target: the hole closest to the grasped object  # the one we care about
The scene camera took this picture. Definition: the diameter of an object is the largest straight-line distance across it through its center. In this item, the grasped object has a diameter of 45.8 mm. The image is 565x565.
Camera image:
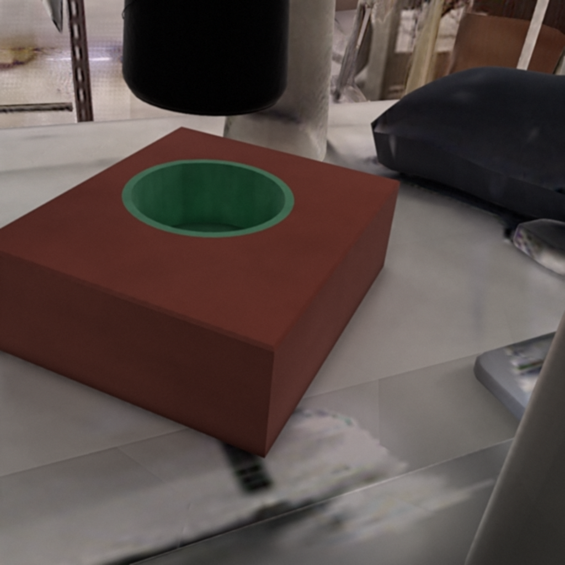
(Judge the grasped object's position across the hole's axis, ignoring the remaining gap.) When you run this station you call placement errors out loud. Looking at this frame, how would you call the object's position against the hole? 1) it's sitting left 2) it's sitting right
1
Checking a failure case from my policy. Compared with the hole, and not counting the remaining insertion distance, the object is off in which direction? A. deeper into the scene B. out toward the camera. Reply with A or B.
A
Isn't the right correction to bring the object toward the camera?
Yes
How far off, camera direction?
2.2 mm too far from the camera.
